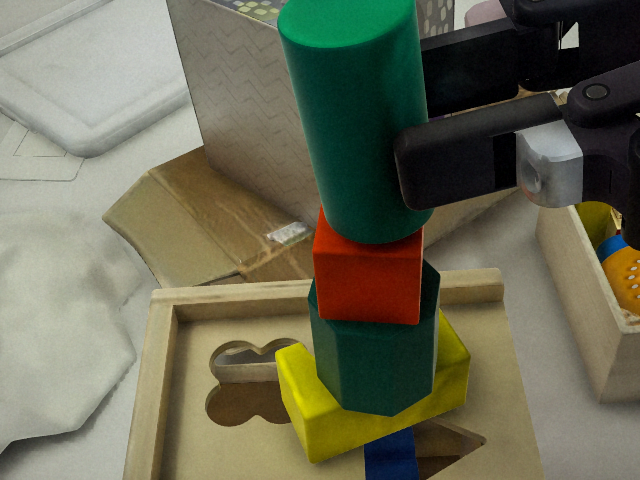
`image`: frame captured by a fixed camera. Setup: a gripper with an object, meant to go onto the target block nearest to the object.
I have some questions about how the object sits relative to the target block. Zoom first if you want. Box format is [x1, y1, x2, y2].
[210, 50, 580, 420]
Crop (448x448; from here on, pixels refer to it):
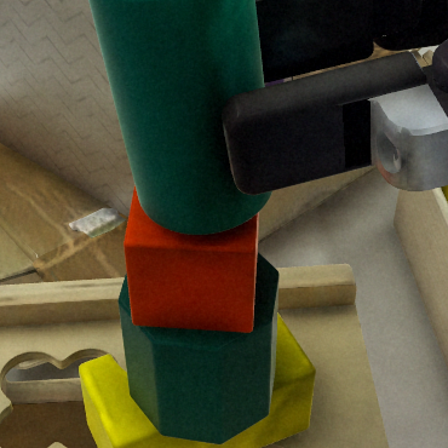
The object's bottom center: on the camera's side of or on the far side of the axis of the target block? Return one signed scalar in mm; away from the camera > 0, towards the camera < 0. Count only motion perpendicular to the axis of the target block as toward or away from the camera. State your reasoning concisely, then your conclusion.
Bottom at [206, 187], target block at [194, 198]
Gap along the axis ≈ 2.8 mm
Pushed straight on, it lands at [206, 196]
Its miss has a component of 1.9 px away from the camera
Scale that way ≈ 3.05 px/mm
Offset = 1.9 / 3.05 = 0.6 mm
Answer: 0.6
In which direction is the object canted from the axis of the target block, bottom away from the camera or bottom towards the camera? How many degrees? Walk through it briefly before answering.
If it were straight, the object would be seen about 47° from end-on
It's seen about 46° from end-on
Its back end leans 47 - 46 = 1° towards the camera, so its bottom points away from the camera
Answer: 1° away
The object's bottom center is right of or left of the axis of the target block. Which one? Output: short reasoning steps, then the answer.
Bottom at [206, 187], target block at [194, 198]
Gap along the axis ≈ 2.8 mm
Pushed straight on, it lands at [206, 196]
Its miss has a component of 12.1 px right
Scale that way ≈ 4.45 px/mm
Offset = 12.1 / 4.45 = 2.7 mm
Answer: Right
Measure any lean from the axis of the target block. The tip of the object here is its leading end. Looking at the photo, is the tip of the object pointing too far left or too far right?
It's pointing too far right.
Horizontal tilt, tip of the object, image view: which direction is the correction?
Left
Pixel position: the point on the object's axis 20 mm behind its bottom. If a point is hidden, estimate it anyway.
[193, 118]
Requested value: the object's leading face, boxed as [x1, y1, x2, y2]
[139, 141, 275, 237]
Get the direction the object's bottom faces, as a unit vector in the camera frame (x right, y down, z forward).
[0.19, 0.68, 0.71]
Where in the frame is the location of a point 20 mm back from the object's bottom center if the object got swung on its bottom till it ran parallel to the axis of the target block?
[205, 116]
